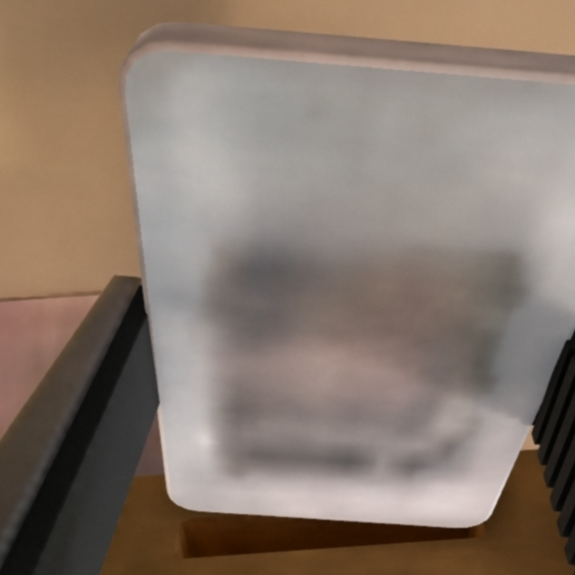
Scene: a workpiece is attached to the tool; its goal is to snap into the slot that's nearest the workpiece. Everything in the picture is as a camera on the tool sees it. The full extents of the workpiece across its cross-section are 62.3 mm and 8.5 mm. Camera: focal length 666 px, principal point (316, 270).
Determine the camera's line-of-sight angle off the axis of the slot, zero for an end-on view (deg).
36 deg
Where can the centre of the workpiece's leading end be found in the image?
(328, 503)
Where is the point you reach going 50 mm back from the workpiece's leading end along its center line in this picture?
(356, 323)
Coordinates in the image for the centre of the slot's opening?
(329, 527)
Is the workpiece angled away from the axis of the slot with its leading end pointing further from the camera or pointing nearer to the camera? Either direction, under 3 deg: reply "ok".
further
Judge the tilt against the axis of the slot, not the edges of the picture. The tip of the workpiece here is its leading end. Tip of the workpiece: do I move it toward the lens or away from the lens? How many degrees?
Toward the lens, 7°
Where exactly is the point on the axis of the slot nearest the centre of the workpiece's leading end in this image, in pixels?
(329, 502)
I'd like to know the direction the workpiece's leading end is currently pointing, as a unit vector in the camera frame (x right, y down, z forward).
[-0.08, 0.77, 0.63]
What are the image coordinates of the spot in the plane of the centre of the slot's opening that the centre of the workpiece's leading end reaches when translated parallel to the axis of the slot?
(329, 528)
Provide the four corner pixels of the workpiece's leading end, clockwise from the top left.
(186, 475), (468, 494), (474, 531), (178, 512)
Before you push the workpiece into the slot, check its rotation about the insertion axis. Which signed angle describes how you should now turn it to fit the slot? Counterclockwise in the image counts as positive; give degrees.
+5°
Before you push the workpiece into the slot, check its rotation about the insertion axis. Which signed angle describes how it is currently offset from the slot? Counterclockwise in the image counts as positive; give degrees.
-5°
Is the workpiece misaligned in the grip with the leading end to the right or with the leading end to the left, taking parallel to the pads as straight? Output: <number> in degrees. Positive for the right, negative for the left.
-1
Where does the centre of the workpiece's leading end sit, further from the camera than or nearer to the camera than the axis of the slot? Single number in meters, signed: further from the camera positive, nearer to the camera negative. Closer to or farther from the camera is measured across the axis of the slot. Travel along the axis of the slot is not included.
-0.0001
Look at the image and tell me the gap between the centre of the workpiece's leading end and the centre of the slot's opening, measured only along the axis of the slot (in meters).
0.0080 m
